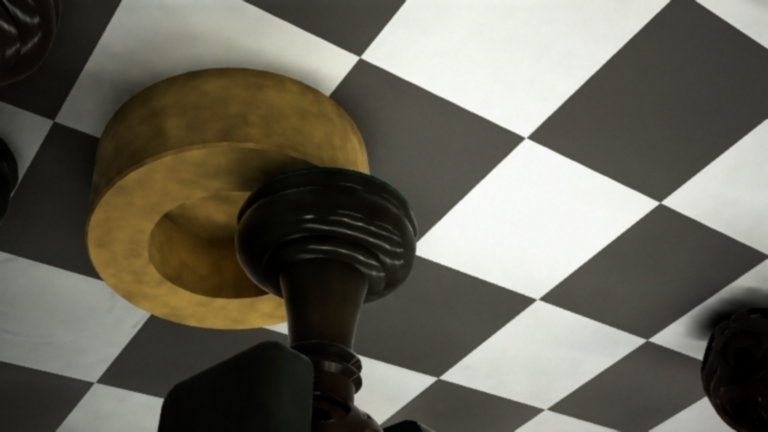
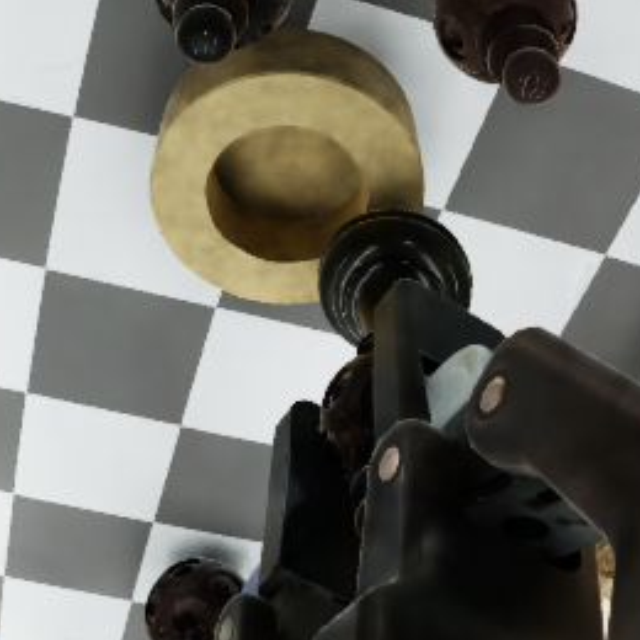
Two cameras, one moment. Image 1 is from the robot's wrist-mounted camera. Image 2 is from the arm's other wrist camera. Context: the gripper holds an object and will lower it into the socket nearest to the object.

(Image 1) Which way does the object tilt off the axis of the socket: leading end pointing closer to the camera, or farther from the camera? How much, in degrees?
4° closer
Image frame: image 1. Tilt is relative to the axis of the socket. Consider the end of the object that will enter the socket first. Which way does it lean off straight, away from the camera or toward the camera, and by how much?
Toward the camera, 4°
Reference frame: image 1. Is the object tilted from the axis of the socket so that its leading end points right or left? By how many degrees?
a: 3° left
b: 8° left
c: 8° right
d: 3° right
c
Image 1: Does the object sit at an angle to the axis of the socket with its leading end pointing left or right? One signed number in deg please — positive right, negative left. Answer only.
8
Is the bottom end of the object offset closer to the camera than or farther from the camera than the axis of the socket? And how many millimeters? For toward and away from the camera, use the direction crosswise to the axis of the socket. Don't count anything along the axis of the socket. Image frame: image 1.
16.8 mm closer
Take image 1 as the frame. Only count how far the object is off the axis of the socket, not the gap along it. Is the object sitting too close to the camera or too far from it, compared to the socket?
Too close
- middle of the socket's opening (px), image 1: (234,248)
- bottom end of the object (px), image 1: (327,221)
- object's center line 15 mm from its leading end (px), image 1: (320,299)
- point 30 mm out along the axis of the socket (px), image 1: (233,394)
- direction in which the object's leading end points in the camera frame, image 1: [0.03, -0.79, 0.62]
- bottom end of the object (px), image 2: (395,273)
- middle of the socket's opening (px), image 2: (286,197)
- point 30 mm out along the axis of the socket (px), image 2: (284,296)
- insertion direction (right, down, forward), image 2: [-0.08, -0.66, 0.75]
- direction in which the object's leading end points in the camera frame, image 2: [0.02, -0.57, 0.82]
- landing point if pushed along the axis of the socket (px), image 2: (392,245)
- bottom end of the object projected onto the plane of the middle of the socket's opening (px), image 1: (324,181)
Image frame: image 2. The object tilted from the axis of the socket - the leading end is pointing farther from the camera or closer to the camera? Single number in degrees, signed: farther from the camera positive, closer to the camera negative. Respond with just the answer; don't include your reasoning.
7
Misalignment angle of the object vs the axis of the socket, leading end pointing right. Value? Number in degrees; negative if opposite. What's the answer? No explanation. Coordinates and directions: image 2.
5
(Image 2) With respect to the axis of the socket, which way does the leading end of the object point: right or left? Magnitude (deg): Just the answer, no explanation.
5° right
